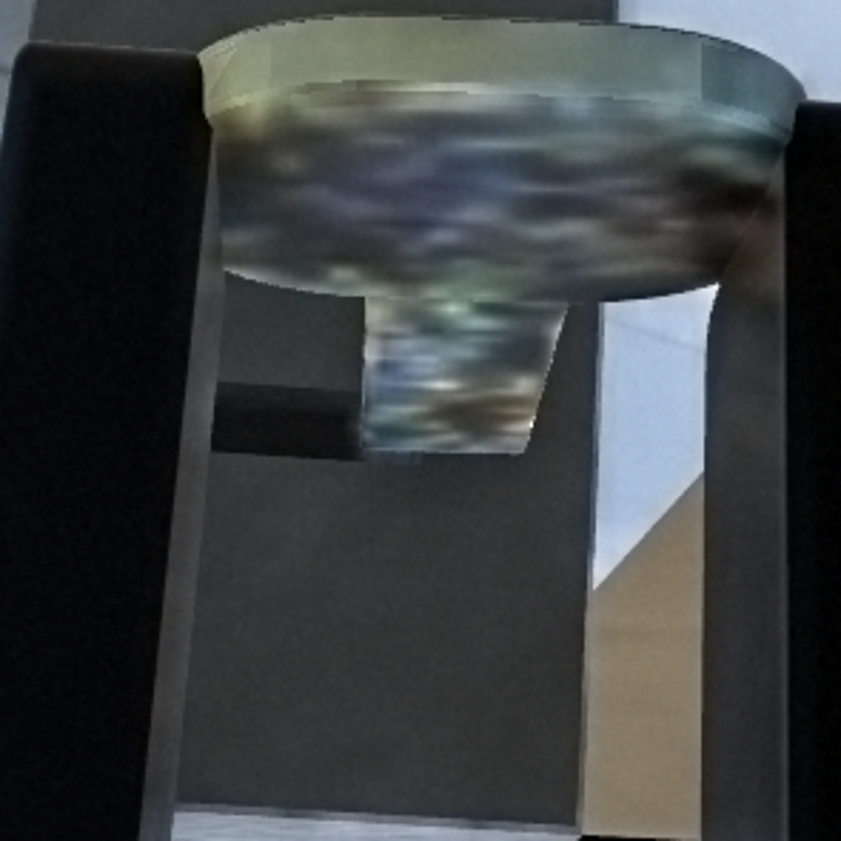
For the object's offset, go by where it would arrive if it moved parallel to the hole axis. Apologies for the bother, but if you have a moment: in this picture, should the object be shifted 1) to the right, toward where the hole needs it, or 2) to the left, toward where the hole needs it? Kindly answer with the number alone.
2

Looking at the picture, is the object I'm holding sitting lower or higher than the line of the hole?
lower

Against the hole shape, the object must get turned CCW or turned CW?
CW

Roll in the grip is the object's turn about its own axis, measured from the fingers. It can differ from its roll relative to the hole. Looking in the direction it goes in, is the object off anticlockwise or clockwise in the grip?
anticlockwise

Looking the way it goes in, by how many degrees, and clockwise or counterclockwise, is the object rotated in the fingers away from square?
It's rotated 2.2° counterclockwise away from square.
